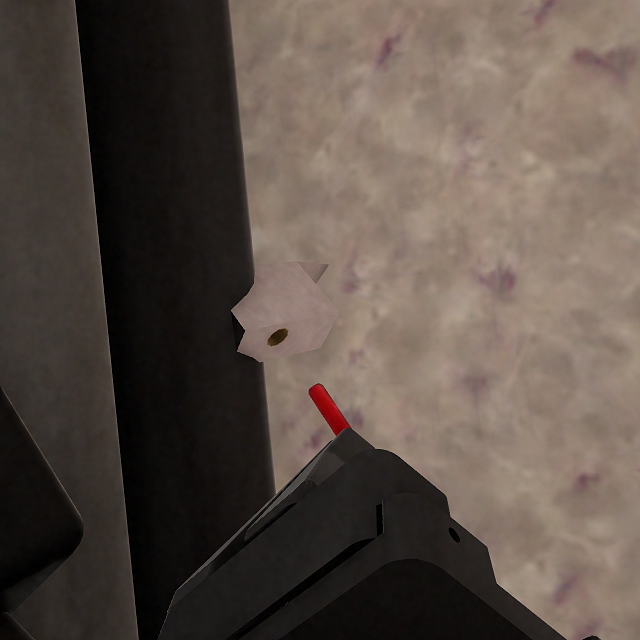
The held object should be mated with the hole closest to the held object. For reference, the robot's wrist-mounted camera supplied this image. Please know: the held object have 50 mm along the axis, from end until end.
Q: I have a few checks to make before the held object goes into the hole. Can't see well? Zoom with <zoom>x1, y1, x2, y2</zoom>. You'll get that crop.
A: <zoom>220, 300, 380, 460</zoom>
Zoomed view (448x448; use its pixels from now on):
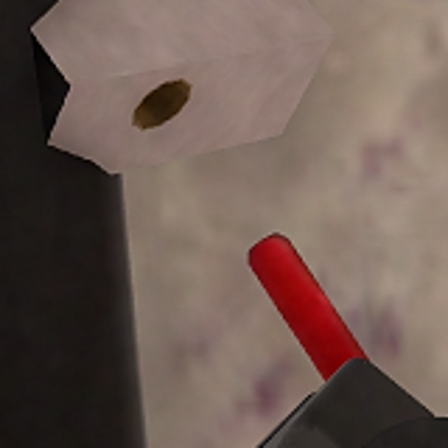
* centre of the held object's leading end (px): (260, 240)
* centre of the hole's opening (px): (162, 104)
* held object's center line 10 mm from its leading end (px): (302, 303)
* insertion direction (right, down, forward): [-0.56, -0.68, 0.48]
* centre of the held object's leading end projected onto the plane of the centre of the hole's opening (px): (167, 114)
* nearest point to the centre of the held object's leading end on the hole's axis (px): (256, 231)
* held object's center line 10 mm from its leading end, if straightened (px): (303, 297)

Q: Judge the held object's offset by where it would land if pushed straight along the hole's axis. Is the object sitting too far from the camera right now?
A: Yes

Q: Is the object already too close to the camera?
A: No

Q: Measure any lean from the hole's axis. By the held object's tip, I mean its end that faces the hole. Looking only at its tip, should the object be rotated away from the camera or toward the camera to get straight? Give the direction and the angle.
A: Away from the camera, 13°

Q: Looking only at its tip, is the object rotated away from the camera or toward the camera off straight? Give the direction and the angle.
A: Toward the camera, 13°
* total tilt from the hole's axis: 13 degrees
